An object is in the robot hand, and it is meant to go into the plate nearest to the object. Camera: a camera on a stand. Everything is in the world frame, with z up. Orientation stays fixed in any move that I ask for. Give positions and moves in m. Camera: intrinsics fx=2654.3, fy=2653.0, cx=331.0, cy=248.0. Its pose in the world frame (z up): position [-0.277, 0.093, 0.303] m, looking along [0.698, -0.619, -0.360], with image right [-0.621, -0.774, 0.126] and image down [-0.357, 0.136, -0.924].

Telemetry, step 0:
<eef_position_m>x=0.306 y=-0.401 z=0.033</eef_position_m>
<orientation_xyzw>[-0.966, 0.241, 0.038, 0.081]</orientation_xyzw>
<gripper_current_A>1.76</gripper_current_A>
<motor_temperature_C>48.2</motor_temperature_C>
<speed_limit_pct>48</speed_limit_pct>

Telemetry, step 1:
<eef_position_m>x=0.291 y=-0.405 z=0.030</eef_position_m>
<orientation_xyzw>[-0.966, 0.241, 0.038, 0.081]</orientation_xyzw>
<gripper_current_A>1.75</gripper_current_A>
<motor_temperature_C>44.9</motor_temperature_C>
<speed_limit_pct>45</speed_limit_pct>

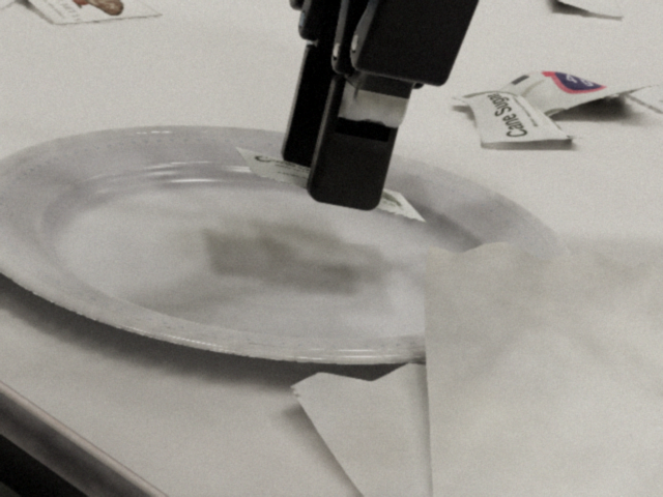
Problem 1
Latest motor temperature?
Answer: 44.9 C
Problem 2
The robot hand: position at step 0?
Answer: x=0.306 y=-0.401 z=0.033
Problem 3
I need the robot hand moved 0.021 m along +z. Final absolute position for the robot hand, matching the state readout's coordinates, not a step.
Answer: x=0.291 y=-0.405 z=0.051
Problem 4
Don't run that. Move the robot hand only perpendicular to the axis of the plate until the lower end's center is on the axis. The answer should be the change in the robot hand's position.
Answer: x=0.015 y=0.008 z=0.000
